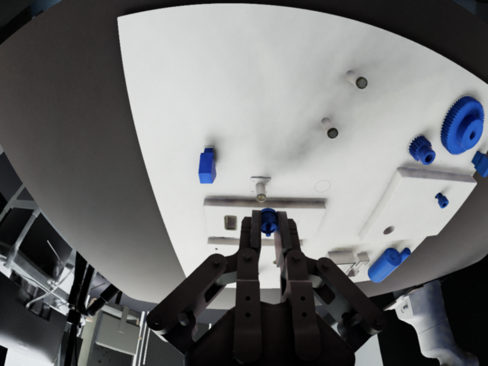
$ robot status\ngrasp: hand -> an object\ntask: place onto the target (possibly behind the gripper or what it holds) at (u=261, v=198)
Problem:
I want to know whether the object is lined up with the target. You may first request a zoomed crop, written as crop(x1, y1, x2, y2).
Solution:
crop(210, 170, 310, 270)
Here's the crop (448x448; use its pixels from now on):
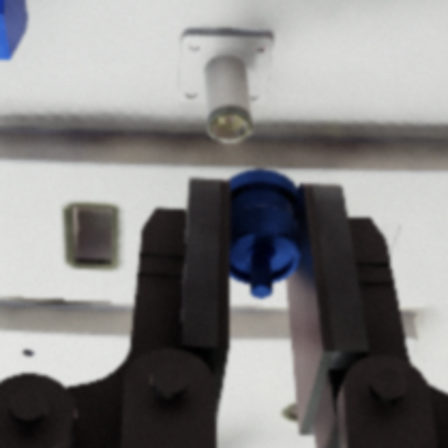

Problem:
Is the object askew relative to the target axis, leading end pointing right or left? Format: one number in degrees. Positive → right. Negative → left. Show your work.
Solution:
Leading end at x=259, y=196
20 mm back along its center line: x=262, y=283
If it were straight, that would be at x=266, y=290
The difference has a component of 3.5 px left
At about 6.27 px/mm, that's 3.5 / 6.27 = 0.6 mm
Its back end leans asin(0.6 / 20) = 2° that way, so its leading end points right
Answer: 2

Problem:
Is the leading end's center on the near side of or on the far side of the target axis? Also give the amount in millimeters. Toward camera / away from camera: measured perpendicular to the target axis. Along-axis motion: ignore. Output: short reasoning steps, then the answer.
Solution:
Leading end at x=259, y=196, target at x=230, y=127
Gap along the axis ≈ 14.0 mm
Pushed straight on, it lands at x=254, y=138
Its miss has a component of 12.0 px to the far side
Scale that way ≈ 3.78 px/mm
Offset = 12.0 / 3.78 = 3.2 mm
Answer: far side, 3.2 mm

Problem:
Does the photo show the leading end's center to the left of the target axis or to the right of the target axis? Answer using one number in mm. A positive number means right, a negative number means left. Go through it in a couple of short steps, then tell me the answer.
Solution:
Leading end at x=259, y=196, target at x=230, y=127
Gap along the axis ≈ 14.0 mm
Pushed straight on, it lands at x=254, y=138
Its miss has a component of 23.5 px right
Scale that way ≈ 5.5 px/mm
Offset = 23.5 / 5.5 = 4.3 mm
Answer: 4.3

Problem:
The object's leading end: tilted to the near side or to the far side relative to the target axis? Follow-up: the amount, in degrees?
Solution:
far side, 6°

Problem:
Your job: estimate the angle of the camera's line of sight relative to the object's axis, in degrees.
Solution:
44°
